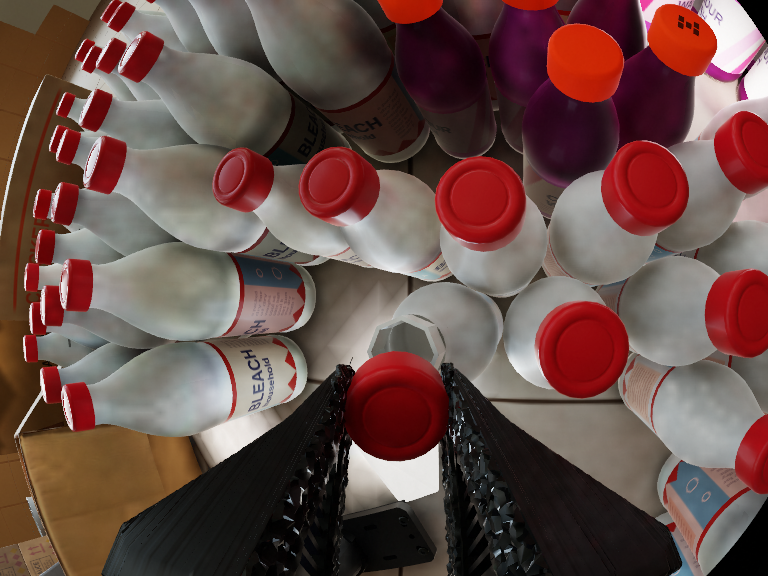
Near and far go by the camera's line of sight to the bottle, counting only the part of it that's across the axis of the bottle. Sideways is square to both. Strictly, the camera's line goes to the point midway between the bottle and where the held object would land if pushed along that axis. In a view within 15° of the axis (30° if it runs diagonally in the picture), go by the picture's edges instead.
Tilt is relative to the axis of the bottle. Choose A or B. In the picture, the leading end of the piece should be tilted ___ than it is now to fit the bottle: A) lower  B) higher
A
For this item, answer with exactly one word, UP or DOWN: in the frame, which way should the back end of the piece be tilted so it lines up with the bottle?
UP
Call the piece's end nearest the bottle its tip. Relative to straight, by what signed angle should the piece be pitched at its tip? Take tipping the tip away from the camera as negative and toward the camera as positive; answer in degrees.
+13.4°
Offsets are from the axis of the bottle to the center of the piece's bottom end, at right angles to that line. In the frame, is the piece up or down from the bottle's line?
It's down from the line in the frame.
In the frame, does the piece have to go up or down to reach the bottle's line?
It has to go up in the frame.
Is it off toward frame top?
No
